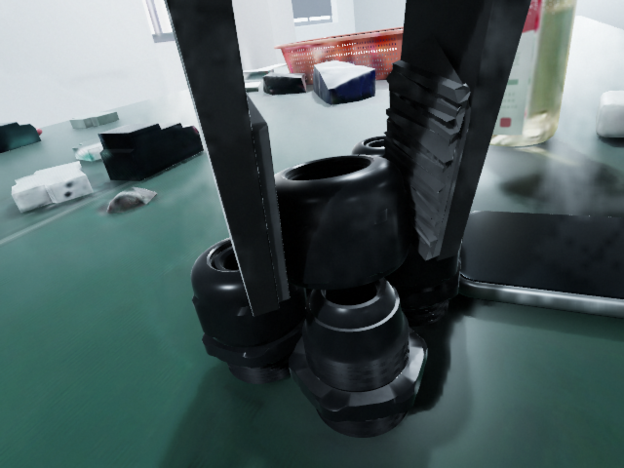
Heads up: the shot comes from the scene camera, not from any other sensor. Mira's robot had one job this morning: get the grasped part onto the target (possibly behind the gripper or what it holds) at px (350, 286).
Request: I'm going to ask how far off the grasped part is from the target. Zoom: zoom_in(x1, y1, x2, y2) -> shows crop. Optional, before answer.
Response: zoom_in(250, 150, 480, 380)
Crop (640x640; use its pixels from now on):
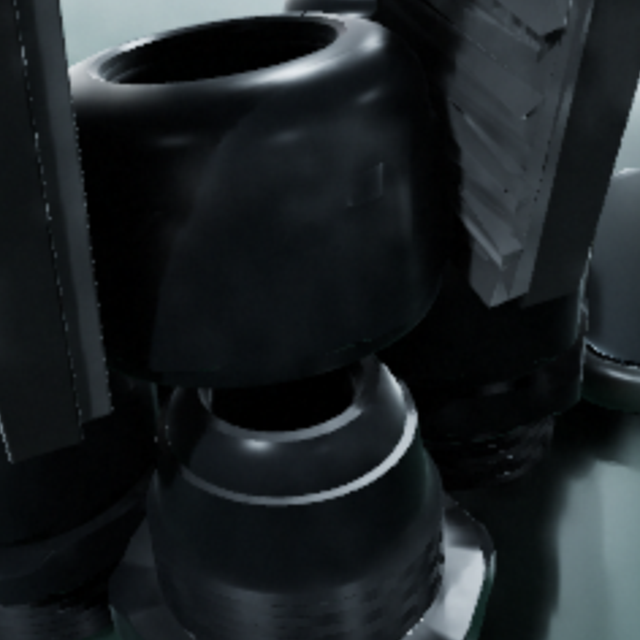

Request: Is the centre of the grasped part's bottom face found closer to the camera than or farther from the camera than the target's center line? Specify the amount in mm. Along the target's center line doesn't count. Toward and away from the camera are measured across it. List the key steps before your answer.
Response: Lower end at (254, 295), target at (280, 378)
Gap along the axis ≈ 7.3 mm
Pushed straight on, it lands at (260, 352)
Its miss has a component of 27.9 px farther from the camera
Scale that way ≈ 5.52 px/mm
Offset = 27.9 / 5.52 = 5.1 mm
Answer: farther, 5.1 mm

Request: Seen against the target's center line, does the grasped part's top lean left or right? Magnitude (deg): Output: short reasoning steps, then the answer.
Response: Lower end at (254, 295)
20 mm back along its center line: (226, 112)
If it were straight, that would be at (234, 117)
The difference has a component of 8.2 px left
At about 10.36 px/mm, that's 8.2 / 10.36 = 0.8 mm
Its top leans asin(0.8 / 20) = 2° that way, so its lower end points right
Answer: left, 2 deg

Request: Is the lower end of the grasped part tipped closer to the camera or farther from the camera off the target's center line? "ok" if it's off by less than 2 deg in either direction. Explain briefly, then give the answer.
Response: Lower end at (254, 295)
20 mm back along its center line: (226, 112)
If it were straight, that would be at (234, 117)
The difference has a component of 7.9 px farther from the camera
At about 3.85 px/mm, that's 7.9 / 3.85 = 2.1 mm
Its top leans asin(2.1 / 20) = 6° that way, so its lower end points closer to the camera
Answer: closer

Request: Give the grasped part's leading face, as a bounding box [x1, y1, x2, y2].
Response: [75, 223, 441, 392]

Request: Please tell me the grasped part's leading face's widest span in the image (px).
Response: 369 px

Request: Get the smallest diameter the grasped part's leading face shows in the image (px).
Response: 162 px
